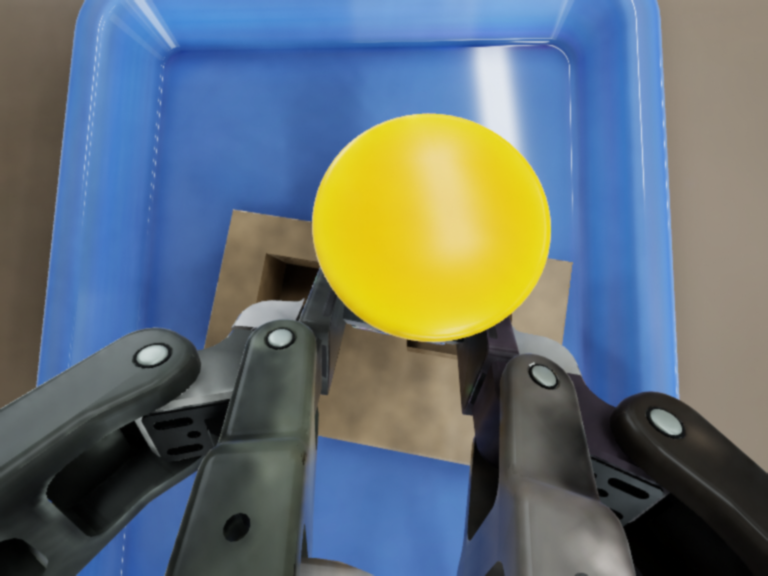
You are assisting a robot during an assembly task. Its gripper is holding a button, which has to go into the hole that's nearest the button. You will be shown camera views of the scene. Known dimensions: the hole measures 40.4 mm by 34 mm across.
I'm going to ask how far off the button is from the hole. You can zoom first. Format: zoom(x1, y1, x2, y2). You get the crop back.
zoom(250, 110, 590, 450)
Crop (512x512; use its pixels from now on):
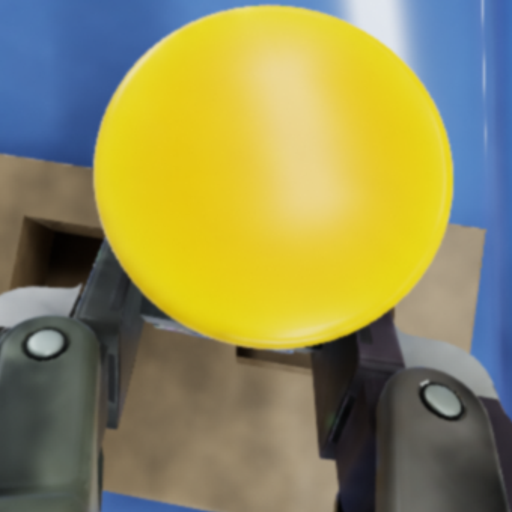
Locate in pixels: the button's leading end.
(232, 284)
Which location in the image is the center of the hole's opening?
(314, 309)
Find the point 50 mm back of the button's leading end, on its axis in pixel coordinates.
(250, 230)
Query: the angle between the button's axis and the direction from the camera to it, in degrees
10 degrees
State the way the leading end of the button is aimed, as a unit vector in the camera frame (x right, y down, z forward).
[0.00, 0.19, 0.98]
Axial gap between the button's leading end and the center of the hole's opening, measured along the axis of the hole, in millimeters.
Can't tell exactly when looking along the axis: probably 7 to 22 mm. A look from the side would settle it.
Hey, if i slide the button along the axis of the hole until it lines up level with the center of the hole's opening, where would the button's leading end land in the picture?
(232, 286)
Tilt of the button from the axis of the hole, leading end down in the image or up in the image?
down
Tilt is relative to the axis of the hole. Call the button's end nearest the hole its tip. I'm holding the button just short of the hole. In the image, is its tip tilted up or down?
Down
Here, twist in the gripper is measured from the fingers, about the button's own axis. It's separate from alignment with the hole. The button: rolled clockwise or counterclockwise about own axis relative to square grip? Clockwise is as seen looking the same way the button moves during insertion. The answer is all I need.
clockwise
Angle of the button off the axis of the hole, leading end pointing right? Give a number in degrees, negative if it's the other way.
-3
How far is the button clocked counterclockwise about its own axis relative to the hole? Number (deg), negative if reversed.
-1
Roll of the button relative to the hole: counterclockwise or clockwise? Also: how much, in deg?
clockwise, 1 degree
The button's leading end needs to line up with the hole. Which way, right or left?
right
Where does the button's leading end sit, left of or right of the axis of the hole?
left
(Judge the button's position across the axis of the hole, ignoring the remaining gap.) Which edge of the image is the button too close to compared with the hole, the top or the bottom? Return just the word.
top
